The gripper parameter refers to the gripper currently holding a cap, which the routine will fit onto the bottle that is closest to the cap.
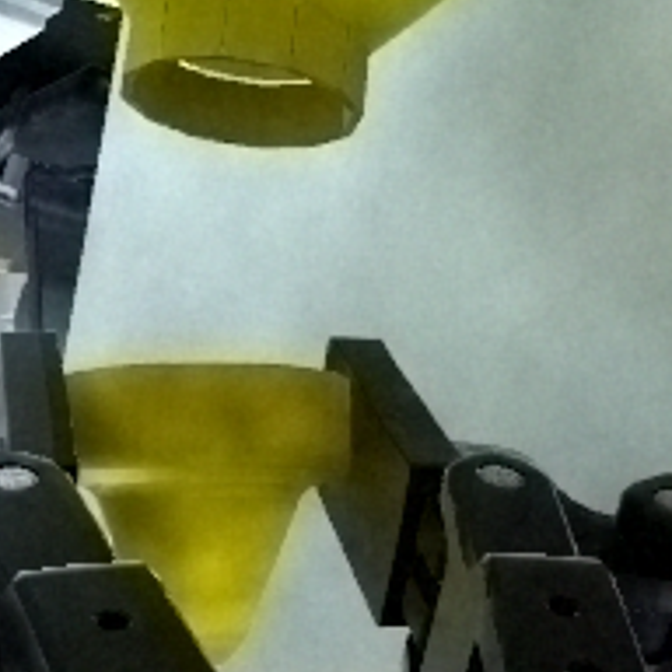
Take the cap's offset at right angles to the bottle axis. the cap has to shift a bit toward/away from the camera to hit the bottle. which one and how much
toward, 2.7 mm
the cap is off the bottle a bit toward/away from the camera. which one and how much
away, 2.7 mm
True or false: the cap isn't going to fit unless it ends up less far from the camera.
True
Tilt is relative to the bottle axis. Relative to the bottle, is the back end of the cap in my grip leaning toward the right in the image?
Yes
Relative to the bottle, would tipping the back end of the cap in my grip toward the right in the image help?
No
